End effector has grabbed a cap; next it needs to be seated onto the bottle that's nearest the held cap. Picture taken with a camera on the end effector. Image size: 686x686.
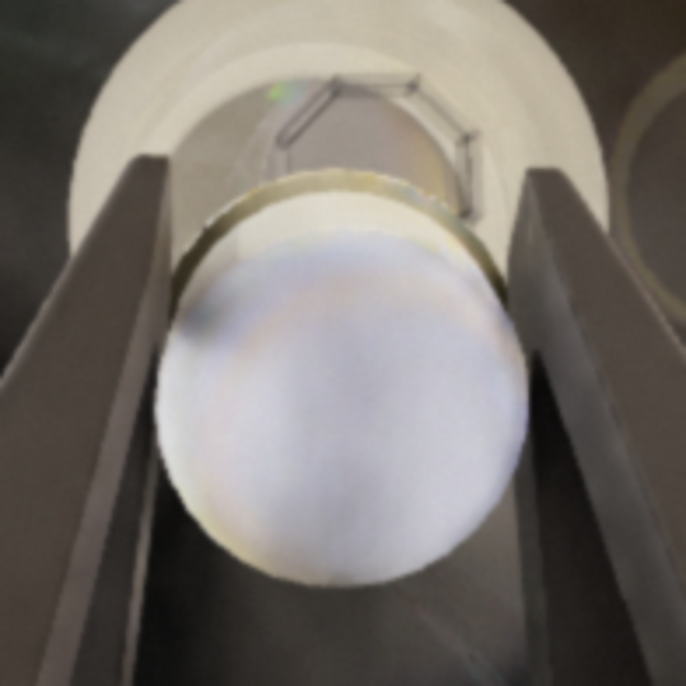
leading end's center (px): (336, 349)
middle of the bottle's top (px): (380, 175)
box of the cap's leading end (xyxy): [155, 170, 515, 527]
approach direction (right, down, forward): [-0.07, 0.18, 0.98]
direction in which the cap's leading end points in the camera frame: [-0.06, -0.04, 1.00]

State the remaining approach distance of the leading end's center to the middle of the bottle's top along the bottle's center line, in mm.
Can't tell exactly when looking along the axis: roughly 21 to 39 mm. A side view would settle it.
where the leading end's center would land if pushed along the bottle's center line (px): (322, 335)

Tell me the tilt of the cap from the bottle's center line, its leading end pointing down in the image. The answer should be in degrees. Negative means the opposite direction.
-12

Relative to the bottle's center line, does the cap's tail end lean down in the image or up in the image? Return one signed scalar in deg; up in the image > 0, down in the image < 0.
-12

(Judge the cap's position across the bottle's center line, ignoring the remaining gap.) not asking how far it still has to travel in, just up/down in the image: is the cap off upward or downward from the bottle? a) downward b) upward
a

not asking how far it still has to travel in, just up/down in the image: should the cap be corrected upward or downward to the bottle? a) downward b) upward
b

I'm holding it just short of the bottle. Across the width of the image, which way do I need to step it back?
To the right.

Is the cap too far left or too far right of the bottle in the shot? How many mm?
Left, 6.5 mm
